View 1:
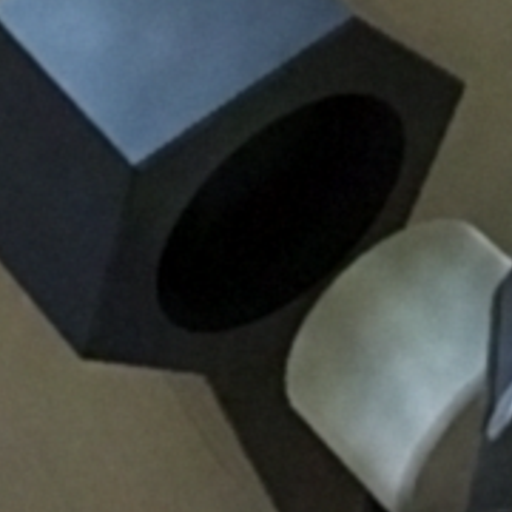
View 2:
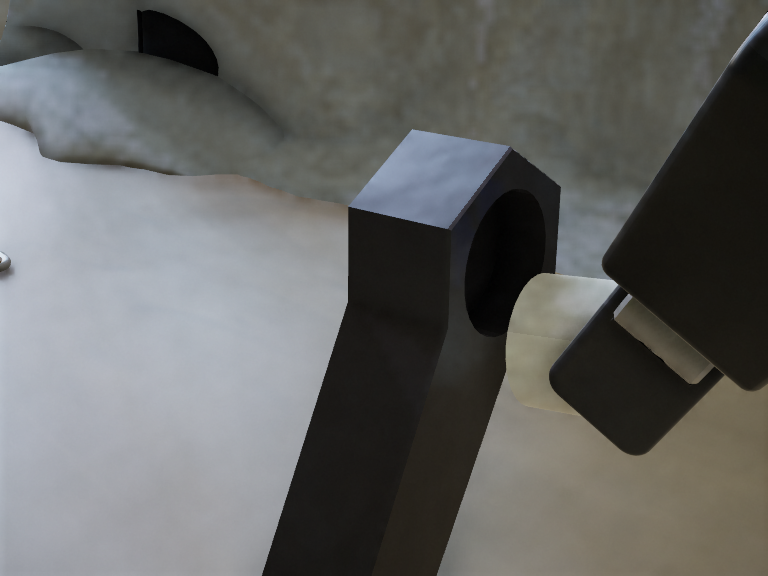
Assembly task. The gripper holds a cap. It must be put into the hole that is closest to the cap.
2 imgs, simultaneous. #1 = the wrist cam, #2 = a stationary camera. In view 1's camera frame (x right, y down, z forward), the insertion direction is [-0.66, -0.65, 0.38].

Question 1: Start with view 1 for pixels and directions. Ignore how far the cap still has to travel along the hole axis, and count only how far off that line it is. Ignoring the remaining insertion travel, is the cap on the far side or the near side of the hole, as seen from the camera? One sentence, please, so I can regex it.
It is on the far side.
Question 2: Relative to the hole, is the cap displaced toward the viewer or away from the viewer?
Away from the viewer
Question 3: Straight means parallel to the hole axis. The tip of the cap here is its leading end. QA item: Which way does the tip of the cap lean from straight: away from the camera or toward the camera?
The tip leans 7° away from the camera.
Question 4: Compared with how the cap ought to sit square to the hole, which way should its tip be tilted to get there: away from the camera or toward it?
Toward it
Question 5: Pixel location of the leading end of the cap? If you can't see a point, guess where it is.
(391, 323)
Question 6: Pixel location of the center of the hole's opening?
(286, 217)
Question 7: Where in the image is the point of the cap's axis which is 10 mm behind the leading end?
(452, 384)
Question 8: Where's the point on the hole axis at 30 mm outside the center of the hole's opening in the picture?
(492, 430)
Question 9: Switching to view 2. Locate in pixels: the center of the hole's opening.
(506, 263)
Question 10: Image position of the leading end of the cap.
(538, 339)
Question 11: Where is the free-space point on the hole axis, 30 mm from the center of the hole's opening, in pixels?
(647, 297)
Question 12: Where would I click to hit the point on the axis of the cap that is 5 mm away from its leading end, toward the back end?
(562, 343)
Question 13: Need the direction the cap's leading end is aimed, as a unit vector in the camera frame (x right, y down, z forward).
[-0.82, -0.10, 0.57]
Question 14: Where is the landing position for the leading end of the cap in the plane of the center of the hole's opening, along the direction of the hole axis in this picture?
(495, 327)
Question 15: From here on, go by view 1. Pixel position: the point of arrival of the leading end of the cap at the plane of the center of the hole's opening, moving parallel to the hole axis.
(330, 260)
